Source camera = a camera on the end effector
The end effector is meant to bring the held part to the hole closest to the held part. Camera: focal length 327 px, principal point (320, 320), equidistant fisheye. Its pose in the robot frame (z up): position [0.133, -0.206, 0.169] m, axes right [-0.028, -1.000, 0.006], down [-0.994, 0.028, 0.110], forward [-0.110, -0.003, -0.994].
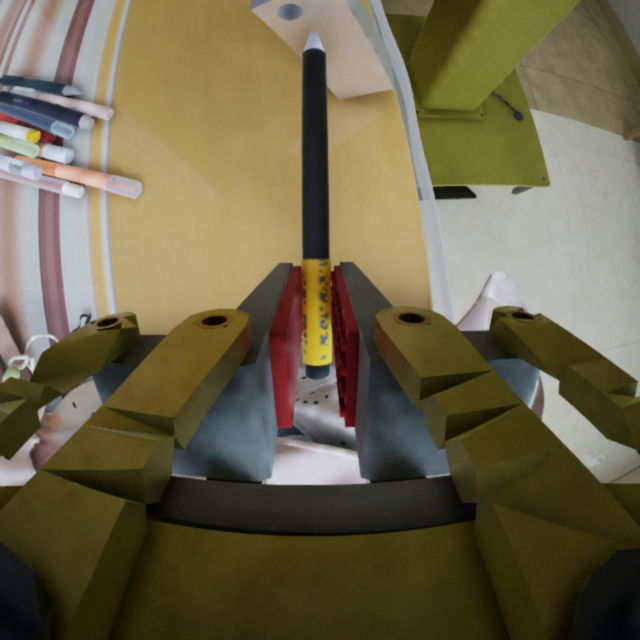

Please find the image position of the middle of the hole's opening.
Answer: (289, 12)
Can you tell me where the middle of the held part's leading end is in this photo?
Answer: (313, 31)
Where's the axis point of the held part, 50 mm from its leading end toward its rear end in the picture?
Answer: (314, 134)
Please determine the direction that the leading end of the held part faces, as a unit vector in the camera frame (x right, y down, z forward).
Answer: [-0.01, -0.99, -0.15]
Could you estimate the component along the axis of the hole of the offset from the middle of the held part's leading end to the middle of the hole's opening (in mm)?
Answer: 4 mm
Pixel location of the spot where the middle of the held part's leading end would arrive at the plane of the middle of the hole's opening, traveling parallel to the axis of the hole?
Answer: (313, 25)
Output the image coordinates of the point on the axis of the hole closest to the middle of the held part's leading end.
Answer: (289, 17)
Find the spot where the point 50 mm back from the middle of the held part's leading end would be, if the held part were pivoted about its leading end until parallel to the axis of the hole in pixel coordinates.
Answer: (317, 132)
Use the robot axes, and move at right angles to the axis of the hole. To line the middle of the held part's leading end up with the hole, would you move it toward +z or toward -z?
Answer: +z
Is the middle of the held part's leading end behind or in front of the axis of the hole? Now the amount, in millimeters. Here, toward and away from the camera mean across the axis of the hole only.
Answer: Behind, 9 mm
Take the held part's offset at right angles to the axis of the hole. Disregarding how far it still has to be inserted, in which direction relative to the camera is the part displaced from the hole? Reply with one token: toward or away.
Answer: away
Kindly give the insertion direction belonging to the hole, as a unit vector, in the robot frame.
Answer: [1.00, 0.00, 0.00]
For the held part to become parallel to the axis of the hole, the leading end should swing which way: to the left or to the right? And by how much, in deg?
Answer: Left, 1 deg
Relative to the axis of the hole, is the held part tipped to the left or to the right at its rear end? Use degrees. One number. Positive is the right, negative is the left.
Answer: -1
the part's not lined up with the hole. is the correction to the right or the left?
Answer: to the left
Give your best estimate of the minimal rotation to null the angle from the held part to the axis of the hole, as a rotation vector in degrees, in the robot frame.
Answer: [0, 2, 1]
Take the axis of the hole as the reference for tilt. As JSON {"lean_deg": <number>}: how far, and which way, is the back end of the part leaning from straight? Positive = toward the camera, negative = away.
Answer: {"lean_deg": -2}
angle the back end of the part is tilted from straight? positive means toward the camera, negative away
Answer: -2°
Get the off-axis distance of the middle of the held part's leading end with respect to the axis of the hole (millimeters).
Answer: 13 mm
